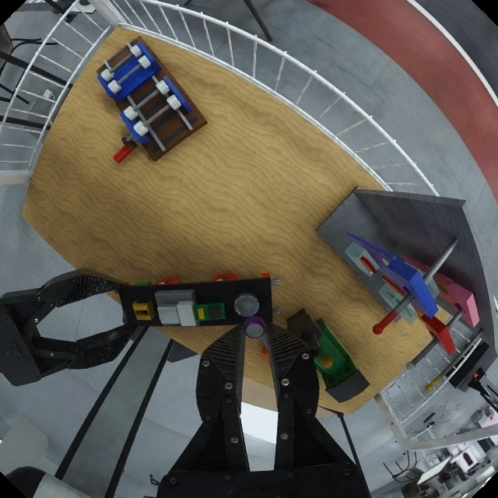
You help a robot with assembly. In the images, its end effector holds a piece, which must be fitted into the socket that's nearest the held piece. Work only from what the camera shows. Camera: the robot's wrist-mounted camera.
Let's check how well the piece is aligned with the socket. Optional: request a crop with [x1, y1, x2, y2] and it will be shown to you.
[210, 260, 310, 360]
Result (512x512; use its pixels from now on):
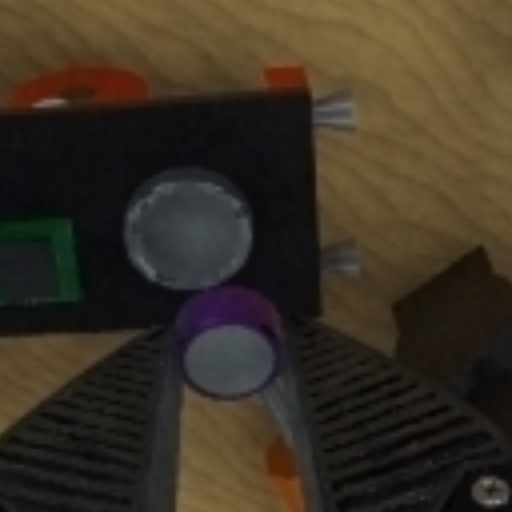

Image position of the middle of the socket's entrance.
(188,237)

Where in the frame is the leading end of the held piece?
(227,327)

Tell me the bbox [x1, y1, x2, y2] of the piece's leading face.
[175, 284, 280, 367]

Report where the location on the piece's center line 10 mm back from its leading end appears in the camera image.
(229,361)

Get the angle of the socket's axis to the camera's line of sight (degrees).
30°

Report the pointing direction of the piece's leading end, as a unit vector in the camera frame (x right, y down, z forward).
[-0.01, -0.29, 0.96]

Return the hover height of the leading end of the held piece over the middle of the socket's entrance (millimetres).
16 mm

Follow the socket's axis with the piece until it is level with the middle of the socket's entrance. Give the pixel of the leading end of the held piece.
(225,279)

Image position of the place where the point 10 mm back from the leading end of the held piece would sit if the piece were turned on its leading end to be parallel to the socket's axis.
(229,360)

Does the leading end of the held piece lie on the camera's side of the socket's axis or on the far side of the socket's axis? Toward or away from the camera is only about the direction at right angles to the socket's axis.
far side

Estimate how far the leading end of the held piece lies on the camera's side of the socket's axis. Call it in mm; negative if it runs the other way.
-9

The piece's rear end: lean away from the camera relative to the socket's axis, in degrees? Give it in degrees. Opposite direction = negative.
1
